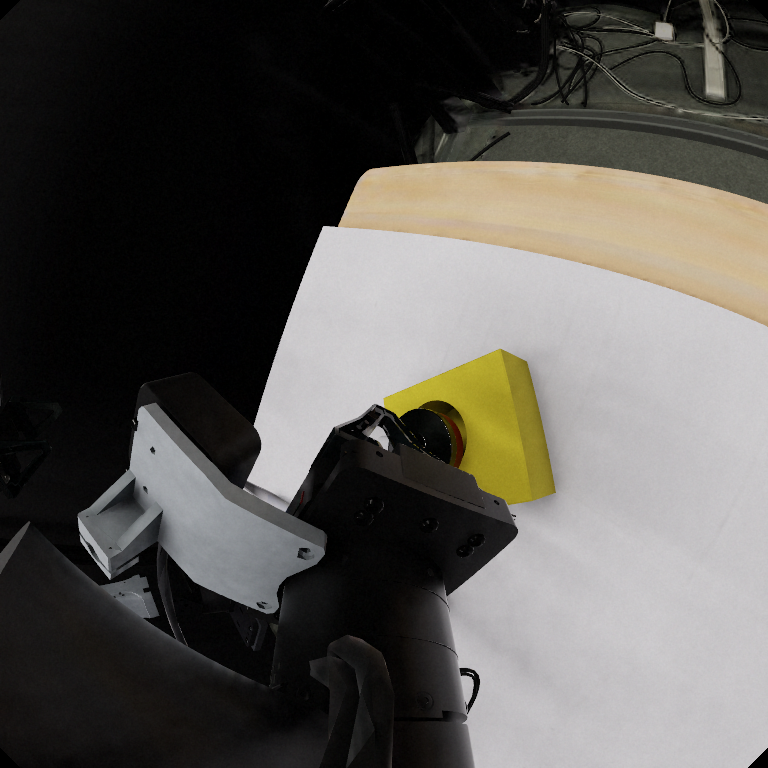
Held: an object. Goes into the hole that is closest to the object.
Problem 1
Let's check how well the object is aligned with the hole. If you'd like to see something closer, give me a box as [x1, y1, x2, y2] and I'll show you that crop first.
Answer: [360, 360, 530, 530]
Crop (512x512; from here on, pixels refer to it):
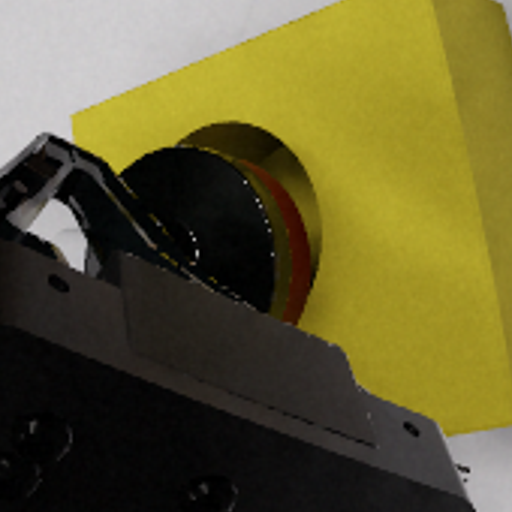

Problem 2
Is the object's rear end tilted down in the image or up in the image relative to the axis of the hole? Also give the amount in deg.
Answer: Down, 1°

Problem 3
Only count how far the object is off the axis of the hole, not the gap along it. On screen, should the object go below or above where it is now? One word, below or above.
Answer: above

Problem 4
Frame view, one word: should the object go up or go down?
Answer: up

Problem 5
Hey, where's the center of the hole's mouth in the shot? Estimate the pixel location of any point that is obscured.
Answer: (222, 238)

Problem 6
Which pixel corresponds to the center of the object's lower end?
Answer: (217, 267)

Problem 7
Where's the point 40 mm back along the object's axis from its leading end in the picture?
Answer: (95, 266)

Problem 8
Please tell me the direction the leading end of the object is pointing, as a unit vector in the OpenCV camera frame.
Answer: [0.69, 0.14, 0.71]

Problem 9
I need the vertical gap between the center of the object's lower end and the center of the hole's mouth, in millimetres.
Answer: 1 mm

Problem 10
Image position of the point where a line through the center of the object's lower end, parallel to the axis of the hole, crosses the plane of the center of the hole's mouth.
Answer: (219, 267)

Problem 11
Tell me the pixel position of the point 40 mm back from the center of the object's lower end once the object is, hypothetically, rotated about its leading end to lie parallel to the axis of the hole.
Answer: (92, 264)

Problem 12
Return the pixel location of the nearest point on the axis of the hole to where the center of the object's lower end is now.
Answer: (219, 238)
